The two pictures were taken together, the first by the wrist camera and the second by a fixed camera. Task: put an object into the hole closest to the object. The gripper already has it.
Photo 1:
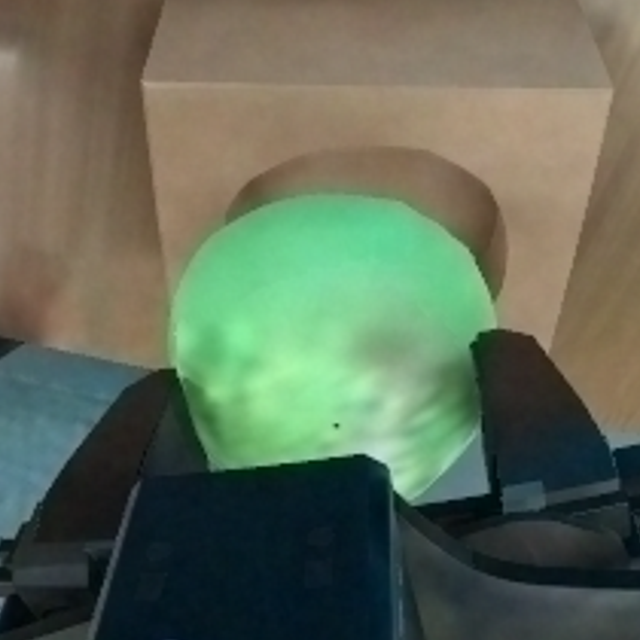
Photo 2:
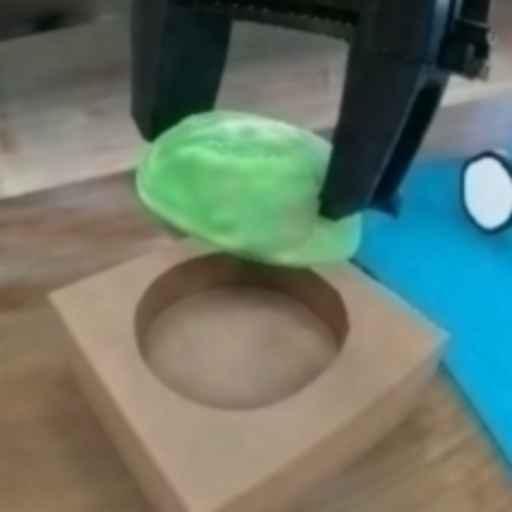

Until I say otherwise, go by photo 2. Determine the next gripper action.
Swing the object's tail end 16 degrees left and 17 degrees towards the camera, pivoting on its leading end. Move the object 0.83 cm towards the camera. Then guide it straight in.
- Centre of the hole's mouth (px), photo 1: (366, 262)
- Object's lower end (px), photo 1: (337, 350)
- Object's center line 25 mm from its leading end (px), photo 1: (332, 419)
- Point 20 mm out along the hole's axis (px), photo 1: (368, 333)
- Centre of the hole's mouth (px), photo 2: (240, 317)
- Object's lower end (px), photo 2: (244, 218)
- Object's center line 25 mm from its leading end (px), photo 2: (271, 128)
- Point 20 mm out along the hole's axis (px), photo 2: (243, 263)
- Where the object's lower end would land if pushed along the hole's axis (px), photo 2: (241, 297)
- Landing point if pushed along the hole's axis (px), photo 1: (337, 244)

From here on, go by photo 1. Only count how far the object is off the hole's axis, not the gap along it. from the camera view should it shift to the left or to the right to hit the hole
to the right
